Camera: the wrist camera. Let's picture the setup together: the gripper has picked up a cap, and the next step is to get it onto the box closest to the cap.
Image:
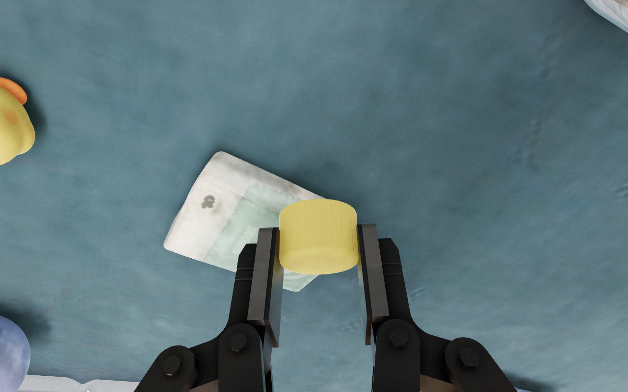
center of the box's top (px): (257, 246)
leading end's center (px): (317, 215)
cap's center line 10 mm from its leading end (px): (318, 239)
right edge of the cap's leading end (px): (355, 215)
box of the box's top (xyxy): [161, 179, 354, 295]
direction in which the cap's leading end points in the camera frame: [-0.02, -0.89, 0.45]
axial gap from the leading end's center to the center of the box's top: 7.7 mm
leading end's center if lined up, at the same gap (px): (255, 259)
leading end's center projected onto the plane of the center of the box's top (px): (317, 201)
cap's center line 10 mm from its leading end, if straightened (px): (318, 234)

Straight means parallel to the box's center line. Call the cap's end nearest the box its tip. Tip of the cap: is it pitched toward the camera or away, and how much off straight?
Toward, 20°

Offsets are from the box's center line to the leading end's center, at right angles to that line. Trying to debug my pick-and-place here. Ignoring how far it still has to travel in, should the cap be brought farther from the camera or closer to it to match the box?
Farther

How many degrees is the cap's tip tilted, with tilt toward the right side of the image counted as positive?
-2°

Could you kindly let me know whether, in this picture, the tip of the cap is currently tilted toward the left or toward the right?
The tip is tilted toward the left.
